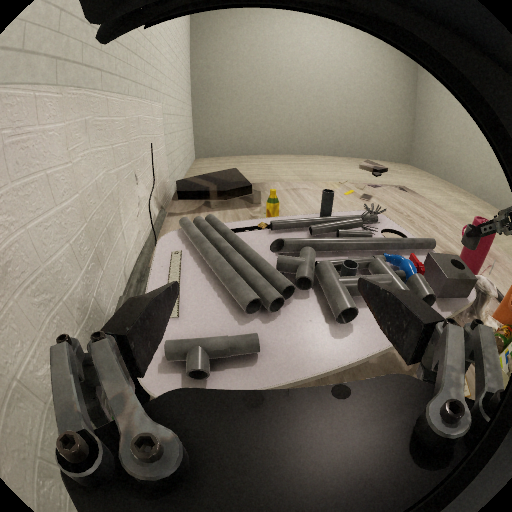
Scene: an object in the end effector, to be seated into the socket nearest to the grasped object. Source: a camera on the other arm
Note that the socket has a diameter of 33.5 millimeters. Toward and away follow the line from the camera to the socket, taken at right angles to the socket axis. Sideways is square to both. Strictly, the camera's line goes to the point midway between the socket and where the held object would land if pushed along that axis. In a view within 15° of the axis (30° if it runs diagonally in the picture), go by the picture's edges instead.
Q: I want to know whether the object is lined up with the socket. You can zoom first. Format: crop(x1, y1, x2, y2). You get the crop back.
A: crop(400, 190, 500, 290)
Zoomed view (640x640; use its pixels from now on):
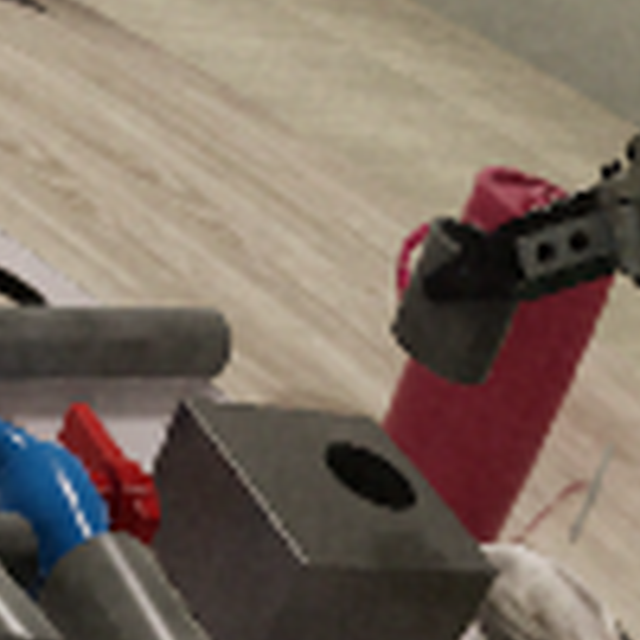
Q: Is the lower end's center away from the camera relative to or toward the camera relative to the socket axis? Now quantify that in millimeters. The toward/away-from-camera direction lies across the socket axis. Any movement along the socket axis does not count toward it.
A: Can't tell exactly from this view: probably between 13 mm toward and 7 mm away. I'd look again from closer, or from another side.
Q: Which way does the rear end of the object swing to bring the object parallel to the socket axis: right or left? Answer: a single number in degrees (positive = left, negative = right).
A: +1
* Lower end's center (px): (438,352)
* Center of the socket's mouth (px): (370,475)
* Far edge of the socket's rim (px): (379,455)
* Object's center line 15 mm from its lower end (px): (458,305)
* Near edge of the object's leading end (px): (431,371)
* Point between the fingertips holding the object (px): (444,281)
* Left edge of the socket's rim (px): (324,448)
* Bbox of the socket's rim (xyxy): [323, 442, 416, 510]
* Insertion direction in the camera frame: [0.01, 0.83, 0.55]
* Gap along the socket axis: 45 mm
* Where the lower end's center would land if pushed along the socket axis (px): (378,490)
